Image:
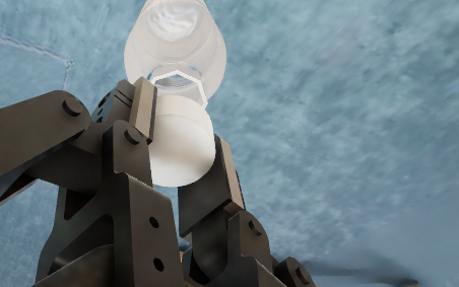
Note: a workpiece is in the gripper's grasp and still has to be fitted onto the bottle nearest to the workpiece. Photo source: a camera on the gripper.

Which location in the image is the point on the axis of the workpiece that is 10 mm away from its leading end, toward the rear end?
[170, 147]
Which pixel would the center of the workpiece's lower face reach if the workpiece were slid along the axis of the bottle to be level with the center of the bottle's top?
[170, 119]
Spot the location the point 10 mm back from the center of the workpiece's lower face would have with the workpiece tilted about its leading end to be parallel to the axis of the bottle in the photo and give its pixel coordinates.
[170, 143]
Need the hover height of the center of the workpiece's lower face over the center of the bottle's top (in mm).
10.4
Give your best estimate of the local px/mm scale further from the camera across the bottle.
2.4
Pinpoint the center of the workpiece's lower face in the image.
[170, 131]
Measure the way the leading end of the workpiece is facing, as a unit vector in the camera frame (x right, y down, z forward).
[0.08, -0.46, 0.89]
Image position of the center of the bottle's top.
[174, 101]
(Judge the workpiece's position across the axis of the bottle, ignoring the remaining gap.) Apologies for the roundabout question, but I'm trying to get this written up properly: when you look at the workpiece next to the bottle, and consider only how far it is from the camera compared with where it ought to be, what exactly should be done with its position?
Move it closer to the camera
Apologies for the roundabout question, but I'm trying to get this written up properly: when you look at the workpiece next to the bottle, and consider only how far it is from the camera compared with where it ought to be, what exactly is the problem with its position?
It's too far from the camera
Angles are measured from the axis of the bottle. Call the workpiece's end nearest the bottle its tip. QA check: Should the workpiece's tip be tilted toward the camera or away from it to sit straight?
The tip should be tilted 8° away from the camera.
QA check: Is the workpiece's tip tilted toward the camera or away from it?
The tip is tilted 8° toward the camera.
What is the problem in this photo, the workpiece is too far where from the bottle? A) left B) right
A
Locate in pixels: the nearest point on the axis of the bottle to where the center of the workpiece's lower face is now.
[175, 111]
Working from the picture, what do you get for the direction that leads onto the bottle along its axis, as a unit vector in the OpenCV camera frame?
[0.08, -0.33, 0.94]
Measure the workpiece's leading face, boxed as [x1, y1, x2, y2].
[129, 95, 212, 163]
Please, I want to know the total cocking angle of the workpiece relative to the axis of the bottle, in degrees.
8
